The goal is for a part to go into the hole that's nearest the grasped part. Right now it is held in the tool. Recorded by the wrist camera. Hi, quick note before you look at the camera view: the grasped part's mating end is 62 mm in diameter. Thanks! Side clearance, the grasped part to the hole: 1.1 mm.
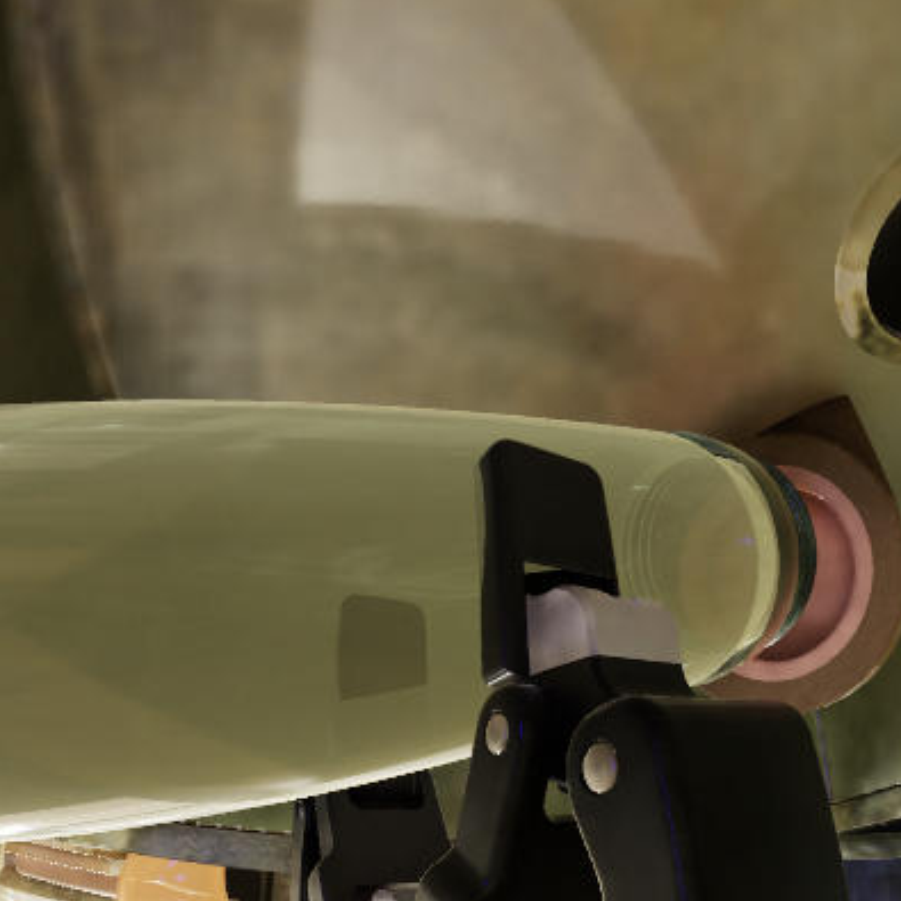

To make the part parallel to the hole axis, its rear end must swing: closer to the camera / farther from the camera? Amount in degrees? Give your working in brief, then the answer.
Leading end at (729, 553)
50 mm back along its center line: (623, 564)
If it were straight, that would be at (645, 528)
The difference has a component of 14.5 px farther from the camera
At about 3.34 px/mm, that's 14.5 / 3.34 = 4.3 mm
Its rear end leans asin(4.3 / 50) = 5° that way, so its leading end points closer to the camera
Answer: Closer, 5°

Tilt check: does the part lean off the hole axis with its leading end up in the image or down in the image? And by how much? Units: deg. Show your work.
Leading end at (729, 553)
50 mm back along its center line: (623, 564)
If it were straight, that would be at (645, 528)
The difference has a component of 41.2 px down in the image
At about 4.08 px/mm, that's 41.2 / 4.08 = 10.1 mm
Its rear end leans asin(10.1 / 50) = 12° that way, so its leading end points up in the image
Answer: Up, 12°

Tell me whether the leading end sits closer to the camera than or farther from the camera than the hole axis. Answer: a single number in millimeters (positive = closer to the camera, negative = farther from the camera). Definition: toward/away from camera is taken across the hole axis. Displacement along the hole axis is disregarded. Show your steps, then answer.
Leading end at (729, 553), hole at (770, 571)
Gap along the axis ≈ 36.9 mm
Pushed straight in, it lands at (769, 565)
Its miss has a component of 2.8 px farther from the camera
Scale that way ≈ 2.51 px/mm
Offset = 2.8 / 2.51 = 1.1 mm
Answer: -1.1

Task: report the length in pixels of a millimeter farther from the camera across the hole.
2.5

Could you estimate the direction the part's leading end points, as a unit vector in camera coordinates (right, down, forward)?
[0.86, -0.06, 0.50]

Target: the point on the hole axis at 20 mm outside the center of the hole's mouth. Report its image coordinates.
(750, 566)

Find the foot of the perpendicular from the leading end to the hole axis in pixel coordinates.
(730, 560)
